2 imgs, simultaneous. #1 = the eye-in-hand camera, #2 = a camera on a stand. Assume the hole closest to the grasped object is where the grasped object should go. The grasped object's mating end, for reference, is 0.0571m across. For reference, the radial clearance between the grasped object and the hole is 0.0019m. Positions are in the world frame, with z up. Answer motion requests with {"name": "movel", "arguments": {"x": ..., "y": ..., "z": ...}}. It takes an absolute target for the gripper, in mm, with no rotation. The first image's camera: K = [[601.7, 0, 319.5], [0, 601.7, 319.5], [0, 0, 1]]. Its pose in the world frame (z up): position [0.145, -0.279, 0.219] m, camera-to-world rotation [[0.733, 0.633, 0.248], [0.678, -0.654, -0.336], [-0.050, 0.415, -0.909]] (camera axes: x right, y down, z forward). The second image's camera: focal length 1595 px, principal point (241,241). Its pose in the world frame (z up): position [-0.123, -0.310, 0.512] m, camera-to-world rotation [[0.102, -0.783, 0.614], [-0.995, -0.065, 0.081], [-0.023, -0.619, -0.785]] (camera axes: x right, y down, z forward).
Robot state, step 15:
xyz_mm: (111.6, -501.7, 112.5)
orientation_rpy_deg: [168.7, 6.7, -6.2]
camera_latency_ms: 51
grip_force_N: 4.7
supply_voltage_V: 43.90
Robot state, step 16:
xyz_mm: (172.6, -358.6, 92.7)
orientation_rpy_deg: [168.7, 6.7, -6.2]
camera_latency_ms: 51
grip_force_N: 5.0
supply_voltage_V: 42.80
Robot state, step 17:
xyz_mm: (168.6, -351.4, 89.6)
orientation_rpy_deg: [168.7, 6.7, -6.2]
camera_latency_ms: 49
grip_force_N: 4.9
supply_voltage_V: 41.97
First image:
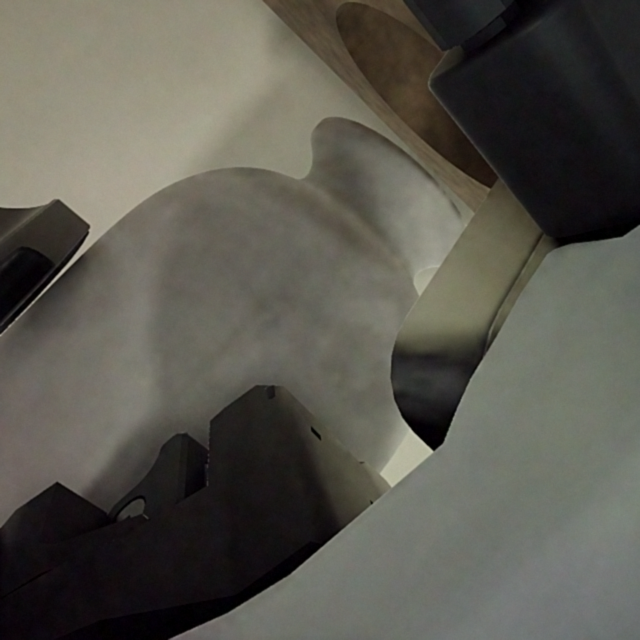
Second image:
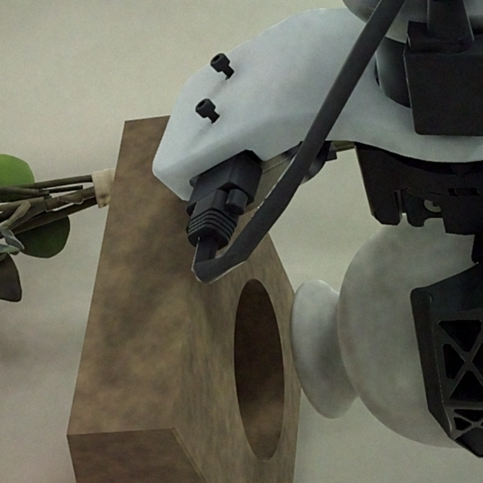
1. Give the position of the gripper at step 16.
(172.6, -358.6, 92.7)

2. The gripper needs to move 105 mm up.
{"name": "movel", "arguments": {"x": 168.6, "y": -351.4, "z": 194.6}}

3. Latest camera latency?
49 ms
